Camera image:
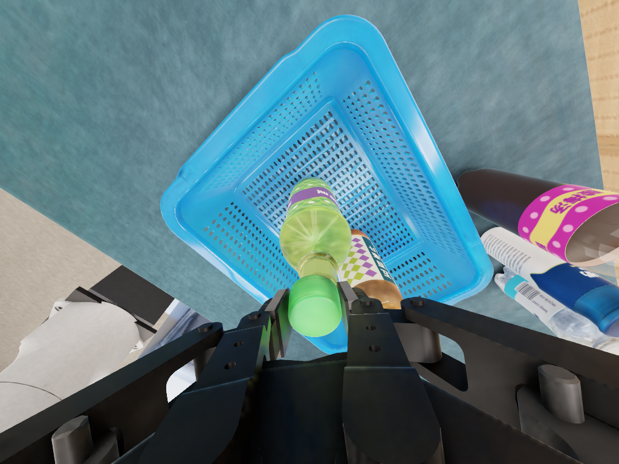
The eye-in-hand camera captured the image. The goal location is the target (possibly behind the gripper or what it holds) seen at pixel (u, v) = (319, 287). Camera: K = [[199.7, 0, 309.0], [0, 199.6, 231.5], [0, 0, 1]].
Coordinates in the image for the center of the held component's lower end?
(314, 295)

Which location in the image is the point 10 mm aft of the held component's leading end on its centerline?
(314, 306)

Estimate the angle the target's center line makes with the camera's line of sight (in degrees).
43

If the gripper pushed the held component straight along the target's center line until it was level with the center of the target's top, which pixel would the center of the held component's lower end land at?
(313, 288)

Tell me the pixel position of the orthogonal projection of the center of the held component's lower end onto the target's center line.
(320, 294)

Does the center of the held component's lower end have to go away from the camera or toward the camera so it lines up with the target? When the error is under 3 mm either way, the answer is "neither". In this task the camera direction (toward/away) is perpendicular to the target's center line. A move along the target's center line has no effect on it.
neither

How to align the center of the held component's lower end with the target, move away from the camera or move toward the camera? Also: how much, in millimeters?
0.7 mm toward

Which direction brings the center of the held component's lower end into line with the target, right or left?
Right

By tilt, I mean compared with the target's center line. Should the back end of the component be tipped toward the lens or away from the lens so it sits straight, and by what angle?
Away from the lens, 8°

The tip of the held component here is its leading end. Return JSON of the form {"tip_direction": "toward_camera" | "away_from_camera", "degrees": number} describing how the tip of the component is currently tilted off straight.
{"tip_direction": "away_from_camera", "degrees": 8}
